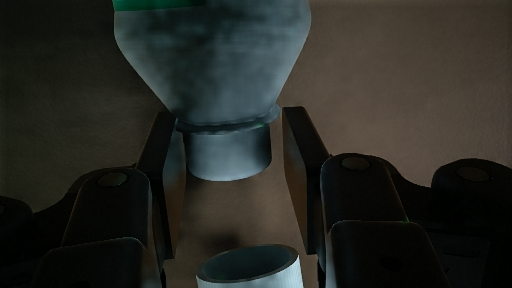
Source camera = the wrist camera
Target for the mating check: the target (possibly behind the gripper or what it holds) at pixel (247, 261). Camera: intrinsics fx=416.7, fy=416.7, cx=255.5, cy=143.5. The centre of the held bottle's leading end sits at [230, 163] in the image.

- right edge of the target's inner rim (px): [291, 253]
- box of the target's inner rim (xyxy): [202, 246, 291, 280]
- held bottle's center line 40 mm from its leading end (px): [213, 17]
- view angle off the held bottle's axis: 67°
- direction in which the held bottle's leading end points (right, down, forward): [0.09, 0.93, 0.36]
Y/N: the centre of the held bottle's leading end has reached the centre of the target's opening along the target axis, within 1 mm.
no
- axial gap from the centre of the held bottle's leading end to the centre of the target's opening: 28.7 mm
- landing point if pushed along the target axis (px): [247, 261]
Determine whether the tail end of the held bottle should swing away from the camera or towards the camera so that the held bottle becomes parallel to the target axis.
away
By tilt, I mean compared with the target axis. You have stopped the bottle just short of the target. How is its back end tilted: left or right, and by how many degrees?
Right, 3°
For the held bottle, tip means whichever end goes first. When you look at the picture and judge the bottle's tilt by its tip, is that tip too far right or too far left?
The tip is too far left.
